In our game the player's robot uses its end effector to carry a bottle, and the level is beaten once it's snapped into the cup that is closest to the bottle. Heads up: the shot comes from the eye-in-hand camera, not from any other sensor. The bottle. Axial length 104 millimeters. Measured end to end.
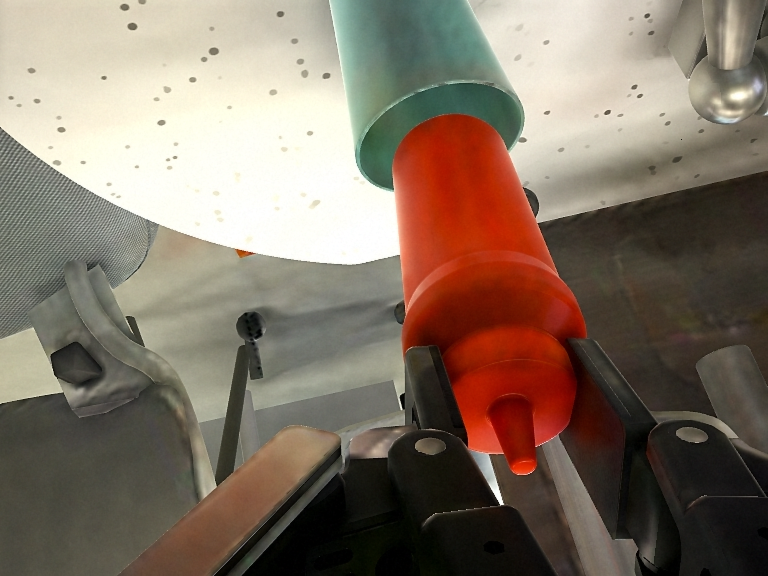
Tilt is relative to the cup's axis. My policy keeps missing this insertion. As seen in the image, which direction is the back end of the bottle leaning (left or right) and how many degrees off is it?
Left, 2 degrees

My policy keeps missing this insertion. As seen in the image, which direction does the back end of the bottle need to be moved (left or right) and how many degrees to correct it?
Right, 2 degrees

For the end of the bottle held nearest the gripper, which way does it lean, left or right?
left

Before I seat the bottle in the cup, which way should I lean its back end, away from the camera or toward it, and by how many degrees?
Away from the camera, by 24 degrees.

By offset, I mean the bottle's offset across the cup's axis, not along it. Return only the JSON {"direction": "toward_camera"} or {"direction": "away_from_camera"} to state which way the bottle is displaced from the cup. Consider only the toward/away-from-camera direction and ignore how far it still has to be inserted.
{"direction": "toward_camera"}

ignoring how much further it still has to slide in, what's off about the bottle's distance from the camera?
it's too close
